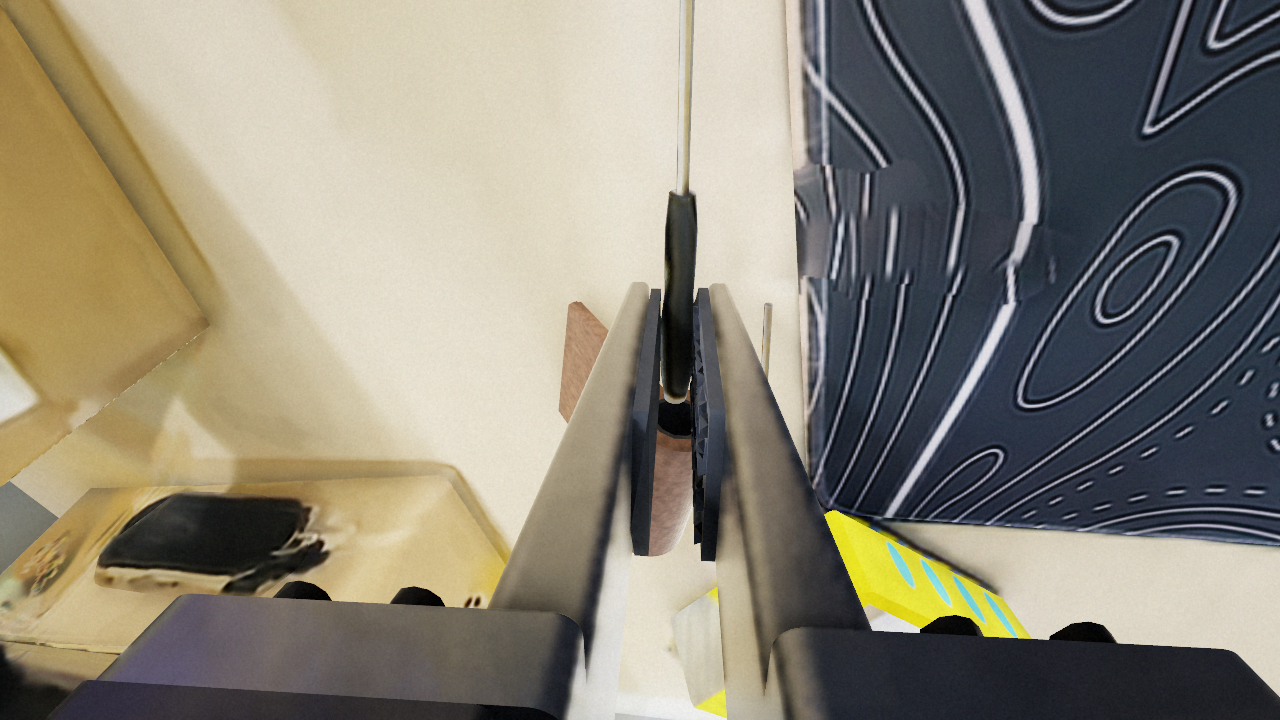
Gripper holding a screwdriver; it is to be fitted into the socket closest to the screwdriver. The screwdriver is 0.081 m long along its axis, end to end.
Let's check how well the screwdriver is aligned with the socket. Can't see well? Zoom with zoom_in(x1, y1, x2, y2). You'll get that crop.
zoom_in(560, 260, 760, 460)
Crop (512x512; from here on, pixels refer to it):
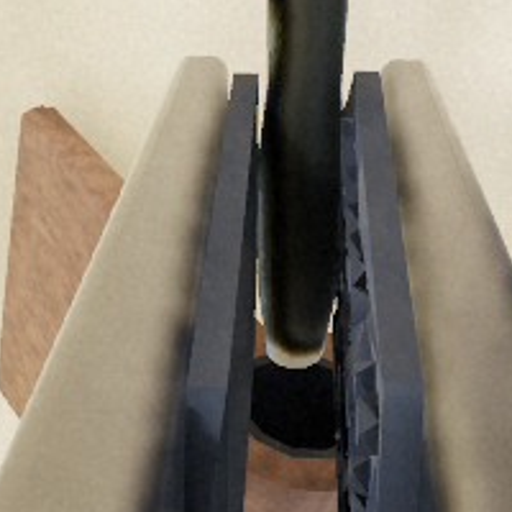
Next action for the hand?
Swing the screwdriver's tail end 10° right, pivoting on its leading end. Move the screwdriver 2.0 mm right. Then guide it straight in.
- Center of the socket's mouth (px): (302, 402)
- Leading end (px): (294, 349)
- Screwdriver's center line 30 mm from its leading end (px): (305, 46)
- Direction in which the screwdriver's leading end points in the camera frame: [0.01, 0.79, 0.61]
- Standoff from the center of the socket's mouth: 6.1 mm
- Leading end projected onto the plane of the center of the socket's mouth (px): (281, 397)
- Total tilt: 10°
